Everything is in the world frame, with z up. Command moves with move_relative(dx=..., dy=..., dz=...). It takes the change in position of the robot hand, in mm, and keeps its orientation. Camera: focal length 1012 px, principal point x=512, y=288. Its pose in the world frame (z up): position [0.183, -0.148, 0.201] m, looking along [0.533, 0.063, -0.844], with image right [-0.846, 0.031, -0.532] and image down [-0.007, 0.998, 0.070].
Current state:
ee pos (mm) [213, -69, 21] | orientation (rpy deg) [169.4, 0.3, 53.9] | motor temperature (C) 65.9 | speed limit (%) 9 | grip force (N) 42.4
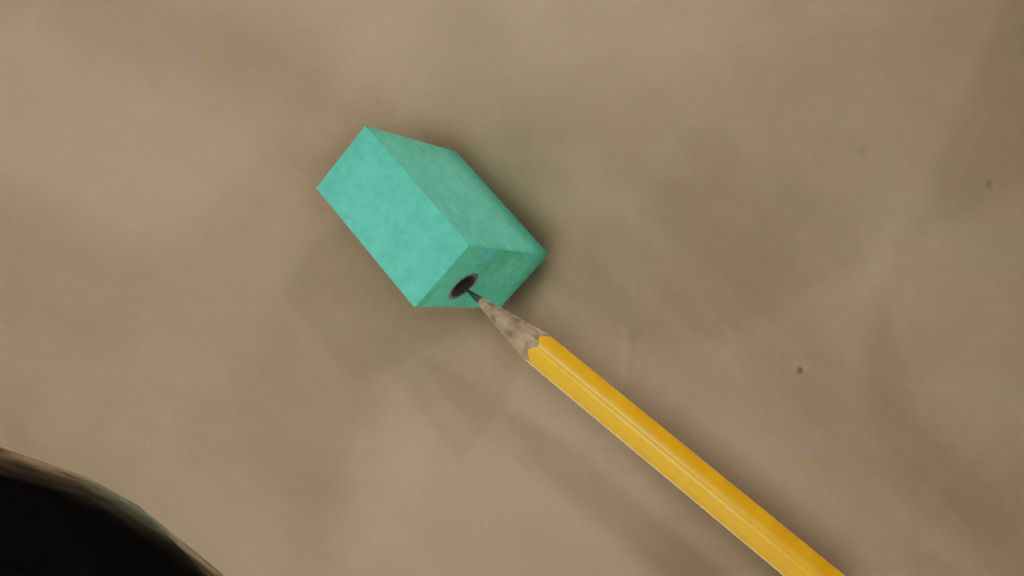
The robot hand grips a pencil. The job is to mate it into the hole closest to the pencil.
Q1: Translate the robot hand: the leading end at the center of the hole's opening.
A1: move_relative(dx=2, dy=-1, dz=-2)
